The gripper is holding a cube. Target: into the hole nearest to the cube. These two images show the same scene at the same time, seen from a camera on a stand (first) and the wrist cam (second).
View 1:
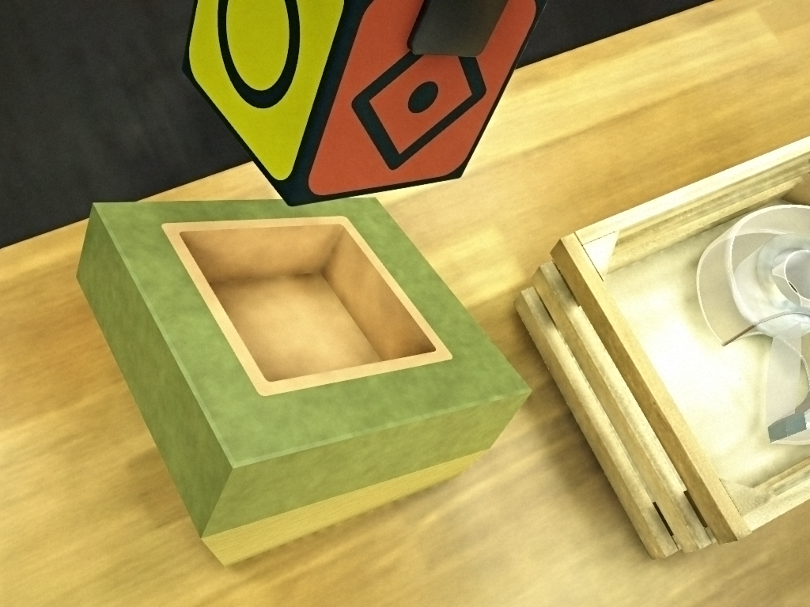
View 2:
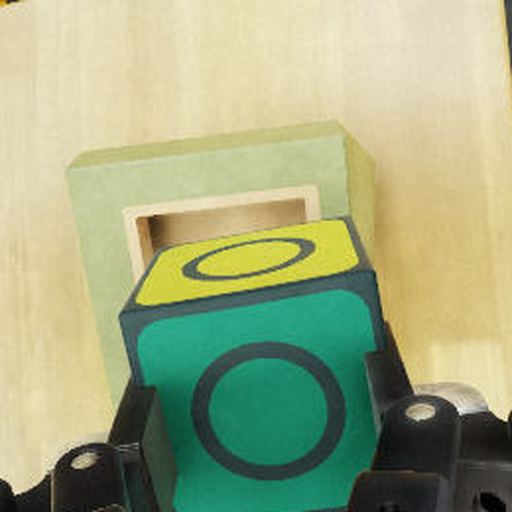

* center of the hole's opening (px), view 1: (310, 292)
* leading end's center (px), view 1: (323, 126)
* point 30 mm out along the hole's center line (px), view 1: (348, 208)
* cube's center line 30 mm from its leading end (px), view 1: (359, 17)
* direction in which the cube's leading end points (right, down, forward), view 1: [-0.33, 0.69, 0.64]
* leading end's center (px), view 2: (270, 322)
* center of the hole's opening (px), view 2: (231, 286)
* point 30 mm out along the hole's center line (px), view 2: (227, 325)
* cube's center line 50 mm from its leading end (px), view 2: (266, 402)
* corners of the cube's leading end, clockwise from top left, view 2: (155, 247), (352, 213), (382, 396), (195, 423)
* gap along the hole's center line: 46 mm
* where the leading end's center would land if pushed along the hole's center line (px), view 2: (268, 264)
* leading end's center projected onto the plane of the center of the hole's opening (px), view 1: (268, 261)
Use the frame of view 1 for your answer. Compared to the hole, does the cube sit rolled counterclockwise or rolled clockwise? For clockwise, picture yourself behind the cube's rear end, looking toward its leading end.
counterclockwise
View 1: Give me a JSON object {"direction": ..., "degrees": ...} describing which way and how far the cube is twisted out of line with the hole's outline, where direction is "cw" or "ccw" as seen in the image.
{"direction": "ccw", "degrees": 3.9}
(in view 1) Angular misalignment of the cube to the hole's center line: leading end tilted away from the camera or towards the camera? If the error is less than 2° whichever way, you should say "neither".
away
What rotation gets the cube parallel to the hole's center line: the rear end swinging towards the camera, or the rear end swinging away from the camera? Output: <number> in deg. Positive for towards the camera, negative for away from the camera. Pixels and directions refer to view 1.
-4.7
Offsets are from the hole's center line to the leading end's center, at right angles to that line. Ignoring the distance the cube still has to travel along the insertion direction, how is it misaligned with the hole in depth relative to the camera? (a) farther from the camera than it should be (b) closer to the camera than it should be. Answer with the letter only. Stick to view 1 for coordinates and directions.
a
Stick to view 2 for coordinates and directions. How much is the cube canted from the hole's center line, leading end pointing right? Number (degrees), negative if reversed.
2.1
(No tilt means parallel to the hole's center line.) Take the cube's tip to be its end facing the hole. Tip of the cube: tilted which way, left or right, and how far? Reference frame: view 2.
2.1° to the right
